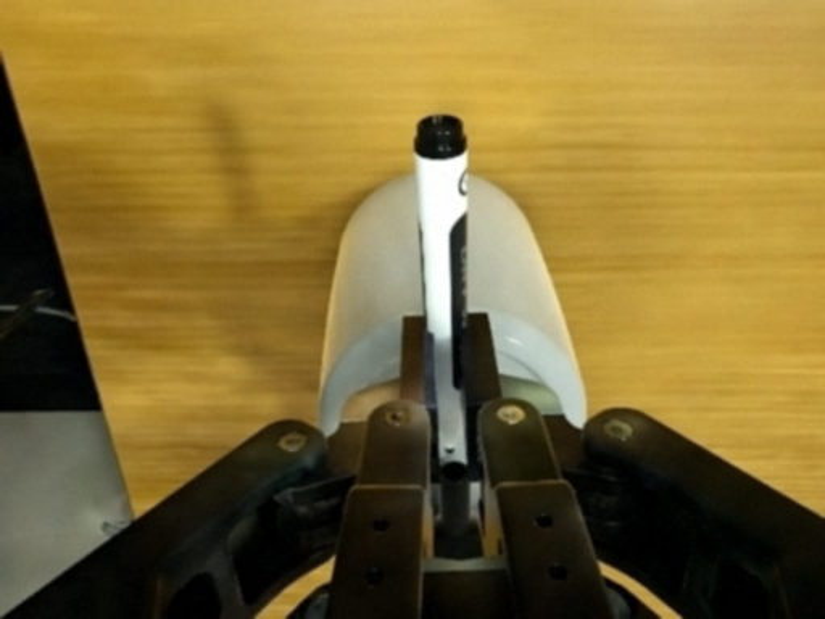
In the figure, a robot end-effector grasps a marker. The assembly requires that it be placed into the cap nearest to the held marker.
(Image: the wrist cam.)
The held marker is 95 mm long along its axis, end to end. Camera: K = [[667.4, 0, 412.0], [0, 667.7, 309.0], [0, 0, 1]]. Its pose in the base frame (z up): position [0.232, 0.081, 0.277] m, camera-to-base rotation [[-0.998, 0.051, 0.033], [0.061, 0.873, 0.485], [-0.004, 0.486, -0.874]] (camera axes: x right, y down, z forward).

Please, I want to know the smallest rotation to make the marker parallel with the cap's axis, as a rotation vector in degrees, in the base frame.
[9, 0, 0]
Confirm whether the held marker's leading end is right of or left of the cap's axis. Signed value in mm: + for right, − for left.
-1
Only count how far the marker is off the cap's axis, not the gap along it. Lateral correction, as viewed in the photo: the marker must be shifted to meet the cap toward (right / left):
Right
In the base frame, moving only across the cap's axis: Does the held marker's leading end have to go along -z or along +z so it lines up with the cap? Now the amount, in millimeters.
-z, 8 mm
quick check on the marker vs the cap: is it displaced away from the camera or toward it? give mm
toward the camera, 8 mm
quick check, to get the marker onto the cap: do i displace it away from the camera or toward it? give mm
away from the camera, 8 mm
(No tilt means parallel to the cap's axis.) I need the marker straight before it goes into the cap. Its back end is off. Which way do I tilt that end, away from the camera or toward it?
Away from the camera.
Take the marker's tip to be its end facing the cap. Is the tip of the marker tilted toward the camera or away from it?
away
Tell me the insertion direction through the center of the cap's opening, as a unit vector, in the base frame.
[0.00, 1.00, 0.01]
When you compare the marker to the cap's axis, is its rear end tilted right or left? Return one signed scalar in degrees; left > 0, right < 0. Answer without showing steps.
-1
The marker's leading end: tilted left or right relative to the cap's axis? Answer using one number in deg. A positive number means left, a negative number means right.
+1
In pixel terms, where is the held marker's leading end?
[449, 453]
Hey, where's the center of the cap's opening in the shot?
[453, 471]
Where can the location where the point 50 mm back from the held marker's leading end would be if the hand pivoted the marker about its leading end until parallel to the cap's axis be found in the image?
[442, 293]
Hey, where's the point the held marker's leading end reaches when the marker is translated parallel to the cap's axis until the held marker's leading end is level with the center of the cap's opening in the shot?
[451, 491]
